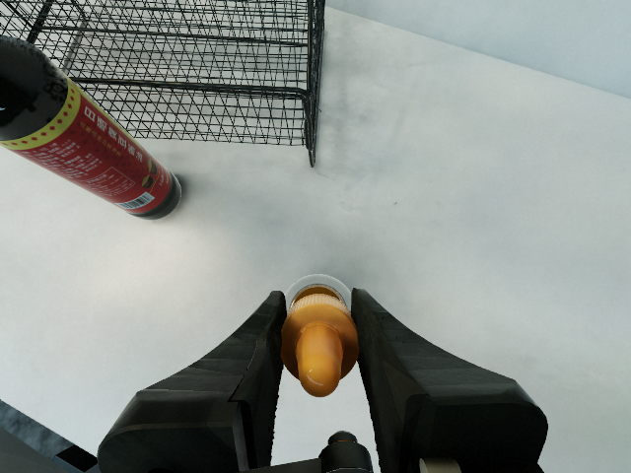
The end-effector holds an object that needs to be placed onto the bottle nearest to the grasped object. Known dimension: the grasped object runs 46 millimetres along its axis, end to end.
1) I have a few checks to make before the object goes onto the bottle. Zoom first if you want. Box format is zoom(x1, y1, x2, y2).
zoom(230, 230, 410, 410)
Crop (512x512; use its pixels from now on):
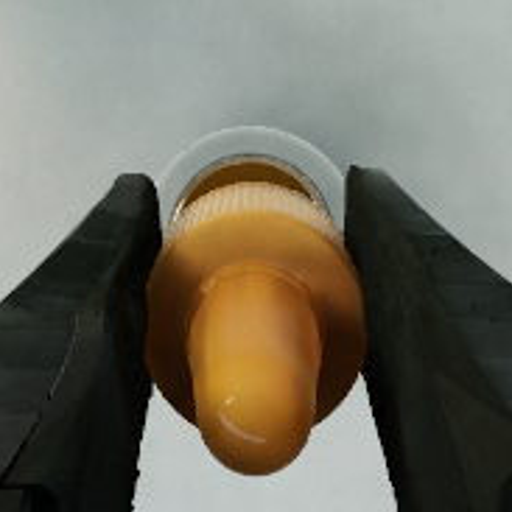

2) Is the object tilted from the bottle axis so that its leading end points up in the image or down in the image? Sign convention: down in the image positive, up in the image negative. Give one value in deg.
-14

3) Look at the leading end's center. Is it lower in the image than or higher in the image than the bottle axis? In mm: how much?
Lower, 6.6 mm

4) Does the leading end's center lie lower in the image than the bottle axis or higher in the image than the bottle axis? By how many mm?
Lower, 6.6 mm
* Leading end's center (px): [253, 282]
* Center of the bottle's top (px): [250, 237]
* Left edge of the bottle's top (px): [174, 237]
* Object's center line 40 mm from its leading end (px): [255, 404]
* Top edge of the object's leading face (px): [253, 181]
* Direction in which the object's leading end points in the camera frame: [0.01, 0.04, 1.00]
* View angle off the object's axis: 17°

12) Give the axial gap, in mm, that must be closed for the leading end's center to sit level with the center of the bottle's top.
Unclear when looking along the axis: roughly 7 to 21 mm. A look from the side would settle it.
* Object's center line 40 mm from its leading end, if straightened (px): [253, 306]
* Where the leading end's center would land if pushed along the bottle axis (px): [253, 278]
